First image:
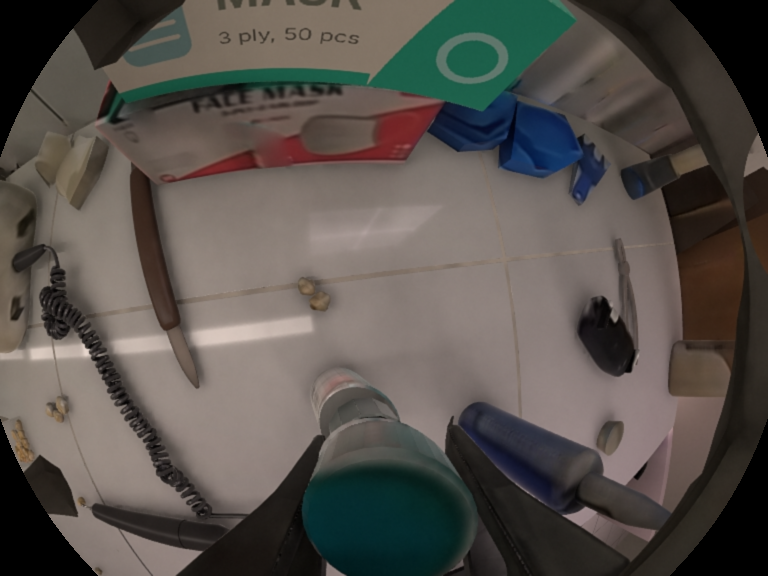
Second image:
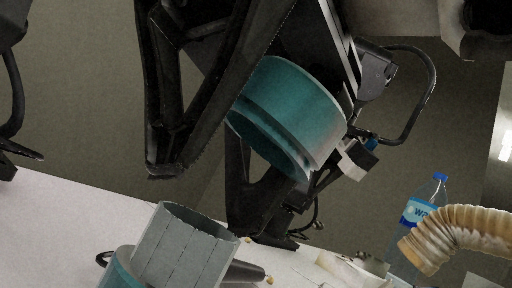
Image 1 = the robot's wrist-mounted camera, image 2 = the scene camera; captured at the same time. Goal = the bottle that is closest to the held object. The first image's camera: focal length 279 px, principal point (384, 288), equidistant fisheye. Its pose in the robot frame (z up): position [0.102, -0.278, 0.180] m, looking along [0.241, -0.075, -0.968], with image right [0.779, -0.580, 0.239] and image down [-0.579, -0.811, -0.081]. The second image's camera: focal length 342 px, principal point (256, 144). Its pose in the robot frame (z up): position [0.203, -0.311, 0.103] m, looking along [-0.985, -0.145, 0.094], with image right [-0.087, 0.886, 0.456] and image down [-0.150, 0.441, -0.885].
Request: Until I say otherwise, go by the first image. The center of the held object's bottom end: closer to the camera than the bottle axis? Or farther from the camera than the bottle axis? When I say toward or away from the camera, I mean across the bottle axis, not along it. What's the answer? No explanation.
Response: closer
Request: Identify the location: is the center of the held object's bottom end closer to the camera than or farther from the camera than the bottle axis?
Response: closer
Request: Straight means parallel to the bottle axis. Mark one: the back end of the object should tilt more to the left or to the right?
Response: right
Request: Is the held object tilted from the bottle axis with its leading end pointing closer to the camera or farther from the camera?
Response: farther
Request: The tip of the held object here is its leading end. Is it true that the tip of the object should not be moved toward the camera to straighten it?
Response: No
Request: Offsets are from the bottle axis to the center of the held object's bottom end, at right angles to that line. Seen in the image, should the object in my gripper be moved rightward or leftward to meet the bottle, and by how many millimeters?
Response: Rightward, 1.4 mm
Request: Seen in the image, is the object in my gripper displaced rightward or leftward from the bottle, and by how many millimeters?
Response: Leftward, 1.4 mm
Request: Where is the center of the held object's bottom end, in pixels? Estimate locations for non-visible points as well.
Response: (385, 486)
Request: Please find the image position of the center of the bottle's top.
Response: (372, 448)
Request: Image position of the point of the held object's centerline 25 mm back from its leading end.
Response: (382, 542)
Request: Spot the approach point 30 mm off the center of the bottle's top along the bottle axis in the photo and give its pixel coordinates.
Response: (393, 492)
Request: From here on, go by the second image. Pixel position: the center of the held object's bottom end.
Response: (259, 143)
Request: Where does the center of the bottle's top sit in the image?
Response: (200, 221)
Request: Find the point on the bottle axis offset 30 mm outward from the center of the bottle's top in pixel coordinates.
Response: (241, 143)
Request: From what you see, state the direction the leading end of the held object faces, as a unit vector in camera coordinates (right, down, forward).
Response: [-0.66, 0.72, -0.20]
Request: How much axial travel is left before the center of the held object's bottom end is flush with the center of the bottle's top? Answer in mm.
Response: 32.9 mm
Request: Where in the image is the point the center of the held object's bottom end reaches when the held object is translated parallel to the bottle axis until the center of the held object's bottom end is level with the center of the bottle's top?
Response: (215, 229)
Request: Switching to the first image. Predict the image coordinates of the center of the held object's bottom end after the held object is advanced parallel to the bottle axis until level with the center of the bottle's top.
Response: (363, 438)
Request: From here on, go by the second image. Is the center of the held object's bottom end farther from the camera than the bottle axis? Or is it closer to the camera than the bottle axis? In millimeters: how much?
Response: closer, 1.2 mm
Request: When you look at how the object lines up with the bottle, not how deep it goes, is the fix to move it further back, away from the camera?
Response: Yes
